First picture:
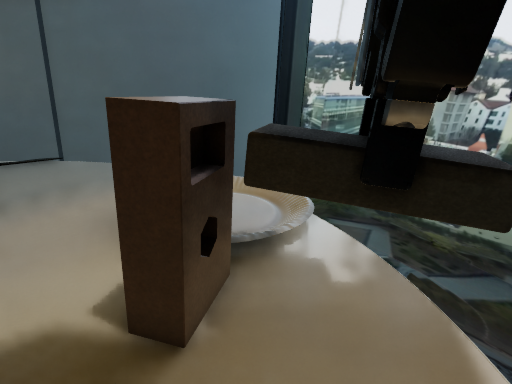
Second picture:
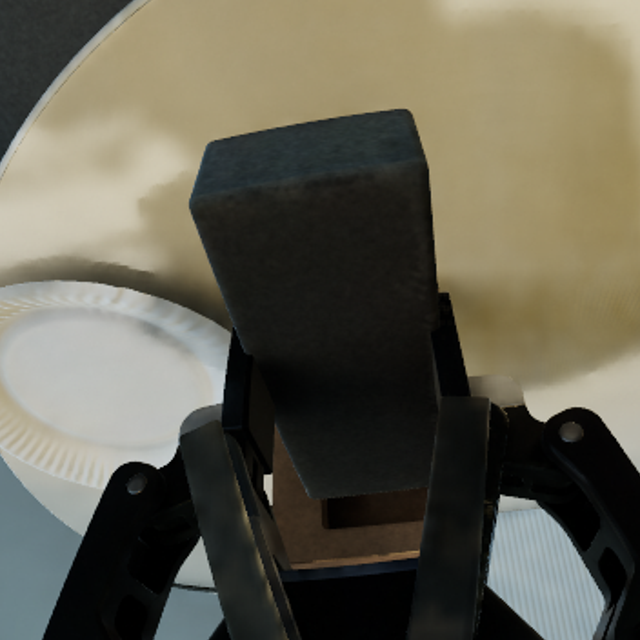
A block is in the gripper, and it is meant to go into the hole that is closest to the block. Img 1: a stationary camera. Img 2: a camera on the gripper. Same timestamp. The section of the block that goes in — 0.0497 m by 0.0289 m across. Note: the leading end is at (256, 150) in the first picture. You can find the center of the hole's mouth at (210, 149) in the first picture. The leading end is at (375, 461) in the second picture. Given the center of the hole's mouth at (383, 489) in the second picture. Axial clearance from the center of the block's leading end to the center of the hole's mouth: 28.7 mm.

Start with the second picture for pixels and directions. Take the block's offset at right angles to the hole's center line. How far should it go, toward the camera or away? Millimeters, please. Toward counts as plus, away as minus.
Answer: -2 mm
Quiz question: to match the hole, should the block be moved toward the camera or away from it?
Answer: Away from it
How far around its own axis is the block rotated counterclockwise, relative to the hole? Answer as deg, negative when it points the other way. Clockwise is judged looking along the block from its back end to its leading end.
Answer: +1
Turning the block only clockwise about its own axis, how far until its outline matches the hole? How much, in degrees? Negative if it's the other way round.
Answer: +1
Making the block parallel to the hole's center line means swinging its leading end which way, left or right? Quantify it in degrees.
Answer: 0°
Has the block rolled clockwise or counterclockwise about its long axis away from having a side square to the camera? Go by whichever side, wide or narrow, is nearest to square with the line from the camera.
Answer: clockwise
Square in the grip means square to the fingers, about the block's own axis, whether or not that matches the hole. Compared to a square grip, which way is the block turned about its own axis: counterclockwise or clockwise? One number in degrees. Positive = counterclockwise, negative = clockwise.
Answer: +1
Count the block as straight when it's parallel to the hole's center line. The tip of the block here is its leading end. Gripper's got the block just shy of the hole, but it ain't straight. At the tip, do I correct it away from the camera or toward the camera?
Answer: Away
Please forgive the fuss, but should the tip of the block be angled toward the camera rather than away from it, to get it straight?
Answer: No
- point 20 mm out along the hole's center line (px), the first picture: (241, 153)
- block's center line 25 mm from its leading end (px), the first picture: (298, 157)
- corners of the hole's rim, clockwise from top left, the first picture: (190, 128), (225, 120), (224, 165), (190, 186)
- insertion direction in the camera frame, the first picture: [-0.96, -0.13, 0.23]
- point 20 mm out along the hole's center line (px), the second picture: (378, 466)
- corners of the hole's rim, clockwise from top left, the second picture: (319, 462), (442, 449), (452, 517), (321, 531)
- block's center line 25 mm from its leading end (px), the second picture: (366, 421)
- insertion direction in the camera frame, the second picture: [0.09, 0.58, 0.81]
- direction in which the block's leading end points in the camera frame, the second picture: [0.10, 0.62, 0.78]
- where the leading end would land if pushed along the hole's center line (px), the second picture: (382, 495)
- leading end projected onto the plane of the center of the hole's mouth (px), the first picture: (210, 145)
